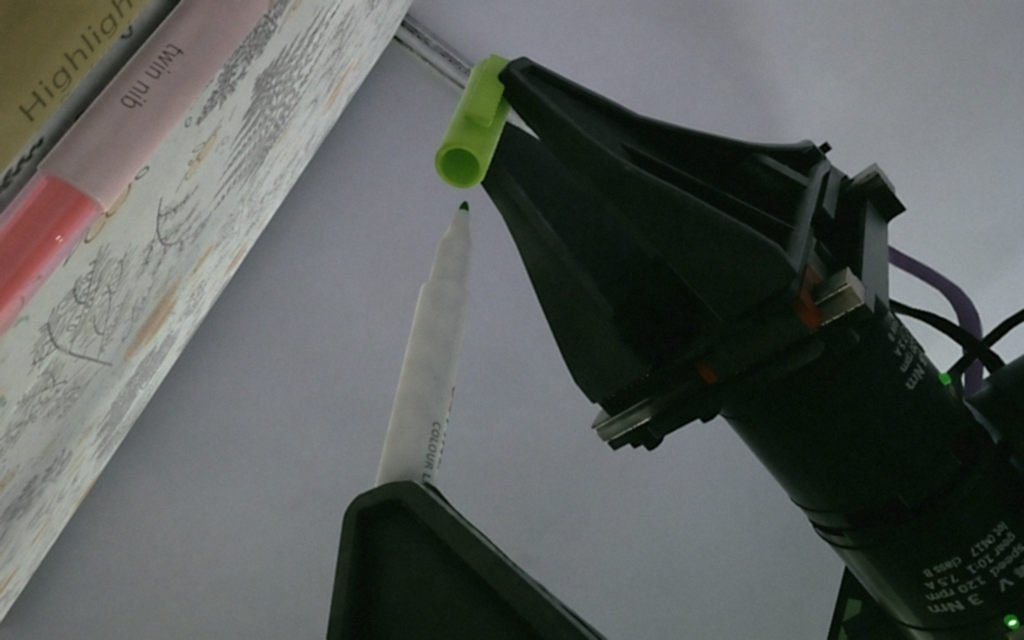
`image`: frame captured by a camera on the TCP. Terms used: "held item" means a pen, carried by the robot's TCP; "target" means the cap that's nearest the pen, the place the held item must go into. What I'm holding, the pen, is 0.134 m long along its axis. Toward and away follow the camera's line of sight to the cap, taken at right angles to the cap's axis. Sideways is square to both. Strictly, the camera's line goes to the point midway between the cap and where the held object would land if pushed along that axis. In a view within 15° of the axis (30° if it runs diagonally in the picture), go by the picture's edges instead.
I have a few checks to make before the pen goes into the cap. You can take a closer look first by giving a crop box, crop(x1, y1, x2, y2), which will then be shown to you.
crop(350, 120, 560, 330)
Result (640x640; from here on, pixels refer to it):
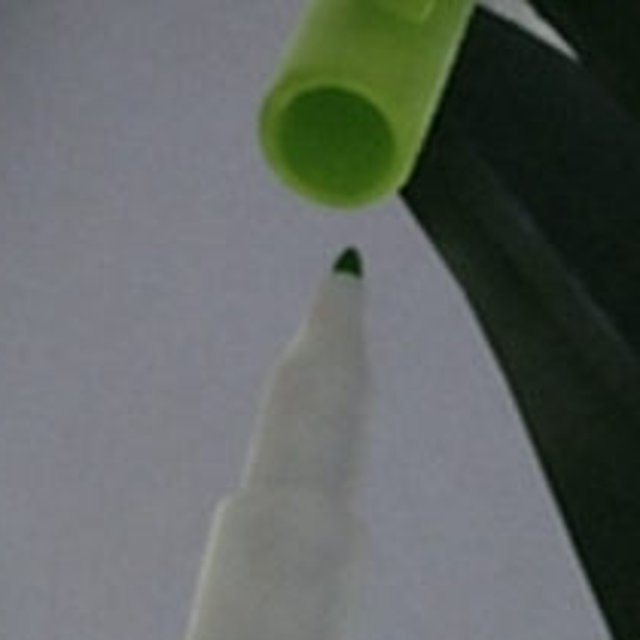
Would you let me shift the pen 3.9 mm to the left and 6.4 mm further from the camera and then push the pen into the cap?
No. That move goes the wrong way. Swing the pen's back end 8 degrees to the left and 16 degrees nearer to the camera, pivoting on its leading end. Move the pen 3.9 mm to the left and 6.4 mm nearer to the camera. Then push it straight in.
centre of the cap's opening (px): [335, 140]
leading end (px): [352, 247]
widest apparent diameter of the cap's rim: 122 px
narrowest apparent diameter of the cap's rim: 102 px
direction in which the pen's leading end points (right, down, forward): [0.13, -0.86, 0.49]
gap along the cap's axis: 1.9 mm
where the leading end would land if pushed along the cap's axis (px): [358, 233]
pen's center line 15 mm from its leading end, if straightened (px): [304, 372]
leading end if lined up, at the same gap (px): [329, 154]
